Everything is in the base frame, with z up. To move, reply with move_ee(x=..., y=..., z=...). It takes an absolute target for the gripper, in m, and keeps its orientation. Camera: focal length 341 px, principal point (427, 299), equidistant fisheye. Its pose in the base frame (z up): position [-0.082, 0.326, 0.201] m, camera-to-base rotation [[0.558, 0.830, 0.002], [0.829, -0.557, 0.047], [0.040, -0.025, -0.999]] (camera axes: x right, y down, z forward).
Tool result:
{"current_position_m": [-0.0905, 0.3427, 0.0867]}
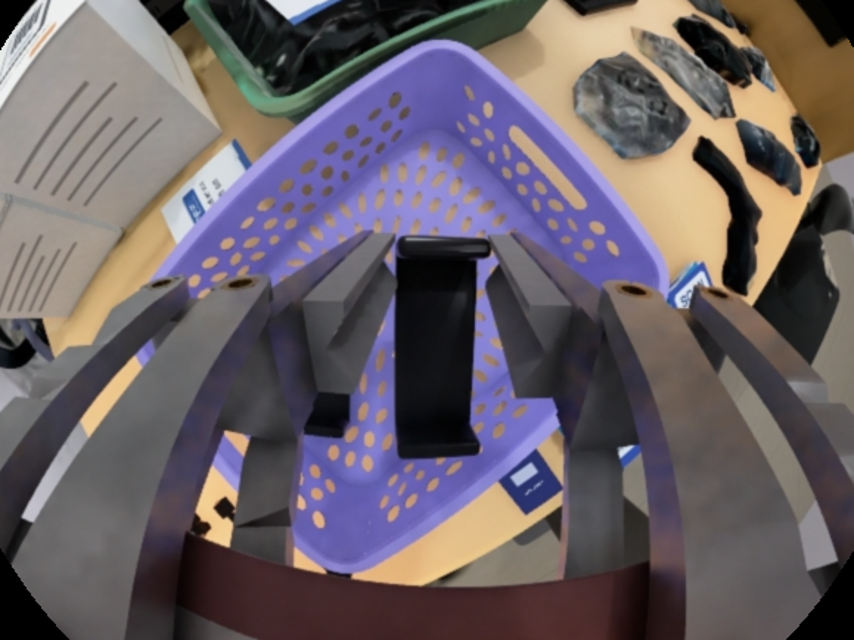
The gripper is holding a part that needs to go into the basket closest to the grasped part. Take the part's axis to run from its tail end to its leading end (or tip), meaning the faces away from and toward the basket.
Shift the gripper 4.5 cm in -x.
move_ee(x=-0.1355, y=0.3427, z=0.0867)
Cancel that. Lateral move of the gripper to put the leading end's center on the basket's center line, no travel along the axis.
move_ee(x=-0.1124, y=0.3339, z=0.0867)
